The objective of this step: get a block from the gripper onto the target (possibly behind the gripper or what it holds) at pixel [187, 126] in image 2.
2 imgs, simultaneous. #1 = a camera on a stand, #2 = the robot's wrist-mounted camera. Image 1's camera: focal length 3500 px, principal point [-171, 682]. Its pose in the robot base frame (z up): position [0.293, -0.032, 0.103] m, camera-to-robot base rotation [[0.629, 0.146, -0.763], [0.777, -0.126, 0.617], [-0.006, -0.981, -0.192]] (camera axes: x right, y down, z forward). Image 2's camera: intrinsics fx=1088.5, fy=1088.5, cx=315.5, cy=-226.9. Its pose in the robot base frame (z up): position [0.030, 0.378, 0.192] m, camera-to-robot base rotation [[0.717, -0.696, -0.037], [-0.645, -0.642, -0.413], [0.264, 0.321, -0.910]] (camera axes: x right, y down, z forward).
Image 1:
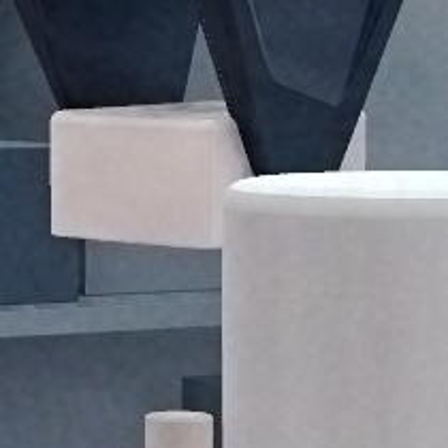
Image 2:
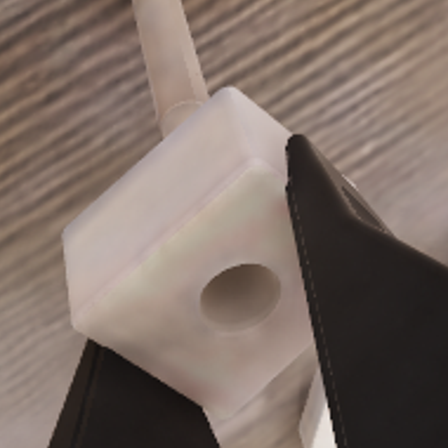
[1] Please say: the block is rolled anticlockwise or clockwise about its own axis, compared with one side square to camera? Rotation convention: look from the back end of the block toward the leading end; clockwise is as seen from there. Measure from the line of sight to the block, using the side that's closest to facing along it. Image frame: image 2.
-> anticlockwise
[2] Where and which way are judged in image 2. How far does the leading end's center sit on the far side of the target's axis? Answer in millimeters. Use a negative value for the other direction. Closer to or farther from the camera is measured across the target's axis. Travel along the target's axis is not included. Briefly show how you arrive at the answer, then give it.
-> Image 2: leading end at [213, 209], target at [187, 126]
Image 1: leading end at [208, 234], target at [178, 414]
Let g be the gap along the axis, d the offset away from image 2's camera, and s the offset to the right in image 2
s ≈ 0.6 mm
In image 2 it looks 11.4 mm out along the axis: 0.61 g + 0.79 d = 11.4
In image 1 it looks 22.9 mm out along the axis: 0.99 g - 0.03 d - 0.11 s = 22.9
Solving: g = 23.1 mm, d = -3.4 mm
Answer: -3.4
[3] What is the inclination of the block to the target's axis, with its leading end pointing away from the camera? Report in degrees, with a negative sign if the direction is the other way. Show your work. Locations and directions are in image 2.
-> If it were straight, the block would be seen about 42° from end-on
It's seen about 43° from end-on
Its back end leans 43 - 42 = 1° further from the camera, so its leading end points nearer to the camera
Answer: -1
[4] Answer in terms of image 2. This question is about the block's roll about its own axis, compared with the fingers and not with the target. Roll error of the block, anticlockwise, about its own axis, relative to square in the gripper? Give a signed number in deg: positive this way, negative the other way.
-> 1
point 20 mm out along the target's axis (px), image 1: [180, 258]
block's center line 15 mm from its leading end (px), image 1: [208, 115]
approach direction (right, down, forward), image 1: [0.01, 0.98, 0.19]
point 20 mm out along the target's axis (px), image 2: [210, 214]
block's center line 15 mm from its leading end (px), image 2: [238, 294]
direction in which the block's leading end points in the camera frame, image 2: [-0.29, -0.33, 0.90]
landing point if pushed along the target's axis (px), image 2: [187, 107]
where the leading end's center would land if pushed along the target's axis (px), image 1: [205, 414]
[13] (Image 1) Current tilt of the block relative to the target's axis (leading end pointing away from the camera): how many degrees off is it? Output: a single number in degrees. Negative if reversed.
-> 1
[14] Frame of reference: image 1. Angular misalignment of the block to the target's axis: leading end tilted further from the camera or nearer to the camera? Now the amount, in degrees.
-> further, 1°
